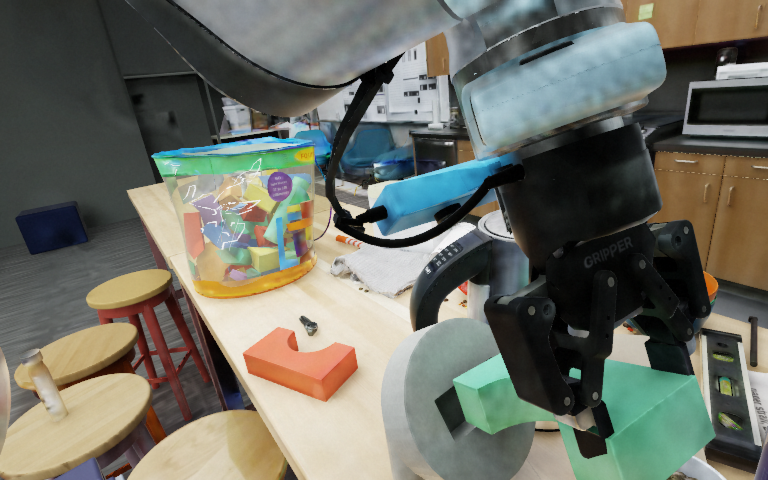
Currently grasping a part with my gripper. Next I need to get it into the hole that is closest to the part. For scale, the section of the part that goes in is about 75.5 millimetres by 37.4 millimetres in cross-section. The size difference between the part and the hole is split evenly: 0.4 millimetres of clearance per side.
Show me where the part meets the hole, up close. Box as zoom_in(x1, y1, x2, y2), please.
zoom_in(370, 150, 700, 480)
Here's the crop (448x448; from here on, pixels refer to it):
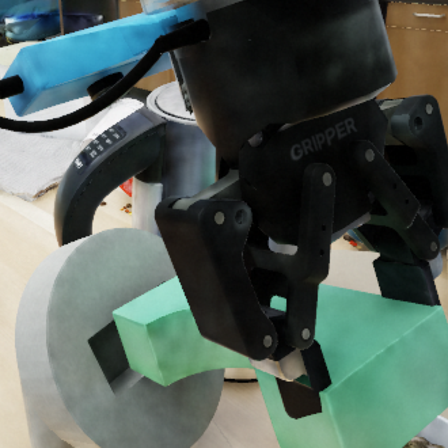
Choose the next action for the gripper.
Swing the part's back end 15° up in the image and 6° away from the camera, pivoting on its leading end. Twist it 3° counterclockwise, as seen from its back end. Move the part 11.9 mm down in the image and 13.7 mm toward the camera. Then push it straight in.
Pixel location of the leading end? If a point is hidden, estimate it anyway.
(167, 313)
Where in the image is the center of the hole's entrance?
(142, 336)
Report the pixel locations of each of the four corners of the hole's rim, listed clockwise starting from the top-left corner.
(86, 340), (164, 280), (192, 332), (116, 399)
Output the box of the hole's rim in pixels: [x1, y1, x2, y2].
[86, 280, 192, 399]
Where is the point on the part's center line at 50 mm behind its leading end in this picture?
(222, 331)
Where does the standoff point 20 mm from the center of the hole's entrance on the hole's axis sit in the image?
(162, 334)
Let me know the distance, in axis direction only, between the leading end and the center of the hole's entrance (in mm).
11.4 mm
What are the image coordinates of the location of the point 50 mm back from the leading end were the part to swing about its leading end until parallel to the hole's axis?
(225, 305)
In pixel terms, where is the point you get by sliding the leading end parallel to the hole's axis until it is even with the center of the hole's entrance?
(155, 314)
